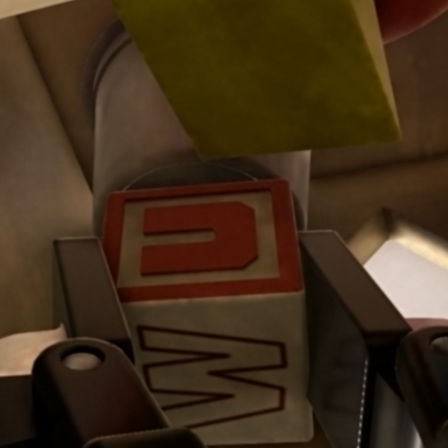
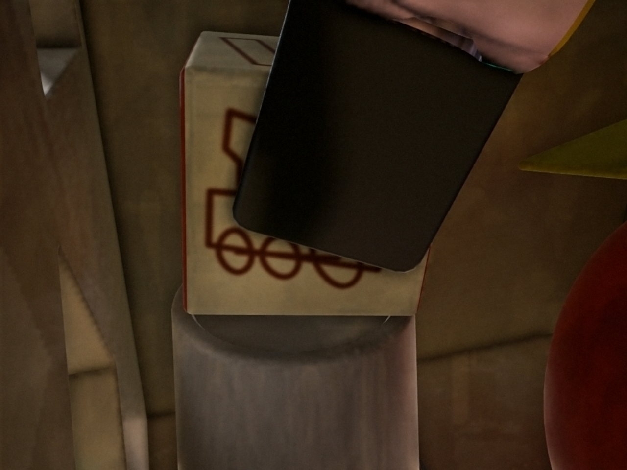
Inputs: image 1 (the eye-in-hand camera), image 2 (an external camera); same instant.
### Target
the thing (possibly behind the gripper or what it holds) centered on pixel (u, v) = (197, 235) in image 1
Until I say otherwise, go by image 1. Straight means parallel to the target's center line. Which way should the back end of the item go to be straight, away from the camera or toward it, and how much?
Away from the camera, 6 degrees.

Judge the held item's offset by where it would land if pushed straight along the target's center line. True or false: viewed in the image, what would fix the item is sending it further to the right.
False

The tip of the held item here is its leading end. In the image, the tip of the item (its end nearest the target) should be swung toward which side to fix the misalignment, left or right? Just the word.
right
